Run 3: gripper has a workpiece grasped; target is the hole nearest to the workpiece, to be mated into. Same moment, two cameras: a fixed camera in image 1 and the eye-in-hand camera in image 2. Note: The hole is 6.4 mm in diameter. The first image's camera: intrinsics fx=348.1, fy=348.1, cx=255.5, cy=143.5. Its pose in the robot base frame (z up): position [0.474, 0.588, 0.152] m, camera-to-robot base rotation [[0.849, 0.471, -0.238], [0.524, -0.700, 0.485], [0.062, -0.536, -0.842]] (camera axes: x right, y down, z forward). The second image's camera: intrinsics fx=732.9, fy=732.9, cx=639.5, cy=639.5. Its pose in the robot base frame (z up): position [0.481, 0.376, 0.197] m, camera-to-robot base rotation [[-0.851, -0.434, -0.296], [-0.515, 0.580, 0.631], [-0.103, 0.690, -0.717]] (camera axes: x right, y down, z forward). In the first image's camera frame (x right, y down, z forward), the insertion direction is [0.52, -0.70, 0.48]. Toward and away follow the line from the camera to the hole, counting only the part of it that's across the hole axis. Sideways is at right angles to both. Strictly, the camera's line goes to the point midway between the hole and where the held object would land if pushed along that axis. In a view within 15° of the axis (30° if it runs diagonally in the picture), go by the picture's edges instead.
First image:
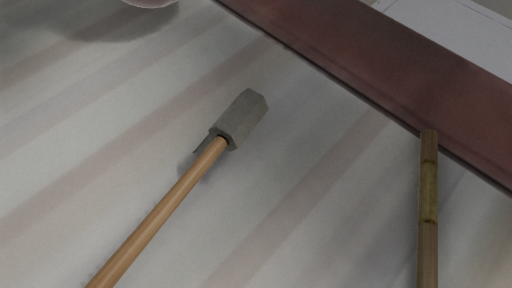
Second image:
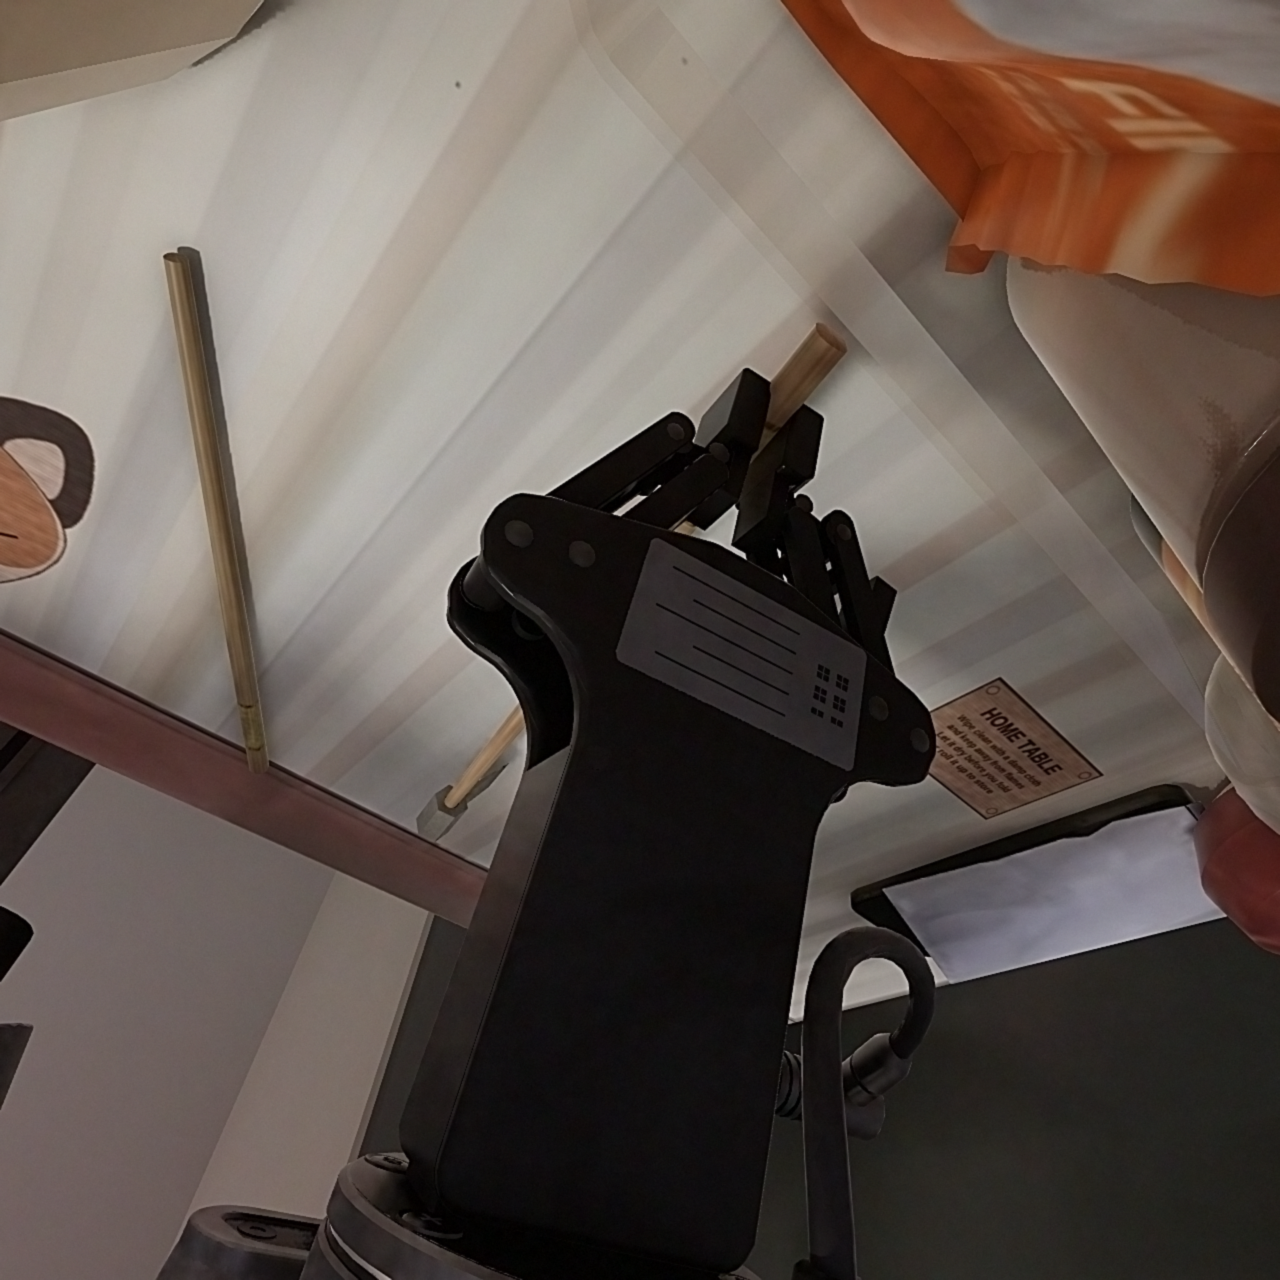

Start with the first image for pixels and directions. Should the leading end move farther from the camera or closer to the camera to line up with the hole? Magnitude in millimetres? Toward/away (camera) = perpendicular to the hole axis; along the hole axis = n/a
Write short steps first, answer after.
The first image: leading end at [222, 140], hole at [222, 139]
The second image: leading end at [450, 801], hole at [451, 800]
Let g be the gap along the axis, d the offset away from the first image's camera, and s the offset to the right in the first image
s ≈ 0.0 mm
In the first image it looks 0.5 mm out along the axis: 0.9 g + 0.44 d = 0.5
In the second image it looks -0.6 mm out along the axis: 0.54 g + 0.84 d + 0.05 s = -0.6
Solving: g = 1.3 mm, d = -1.6 mm
=> Farther, 1.6 mm
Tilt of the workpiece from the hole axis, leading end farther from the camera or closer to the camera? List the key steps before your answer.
If it were straight, the workpiece would be seen about 64° from end-on
It's seen about 60° from end-on
Its rear end leans 64 - 60 = 4° closer to the camera, so its leading end points farther from the camera
=> Farther
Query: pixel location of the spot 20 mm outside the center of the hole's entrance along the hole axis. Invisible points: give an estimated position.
[193, 175]
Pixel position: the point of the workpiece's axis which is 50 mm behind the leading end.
[138, 240]
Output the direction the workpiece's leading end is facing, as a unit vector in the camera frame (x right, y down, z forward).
[0.51, -0.67, 0.54]
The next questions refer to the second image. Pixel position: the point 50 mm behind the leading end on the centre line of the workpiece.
[493, 750]
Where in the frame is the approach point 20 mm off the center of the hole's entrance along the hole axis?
[469, 779]
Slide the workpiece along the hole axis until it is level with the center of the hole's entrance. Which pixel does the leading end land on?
[449, 803]
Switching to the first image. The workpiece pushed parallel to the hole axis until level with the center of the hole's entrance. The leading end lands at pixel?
[223, 138]
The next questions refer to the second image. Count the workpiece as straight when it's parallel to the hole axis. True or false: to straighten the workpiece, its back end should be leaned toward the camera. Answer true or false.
false
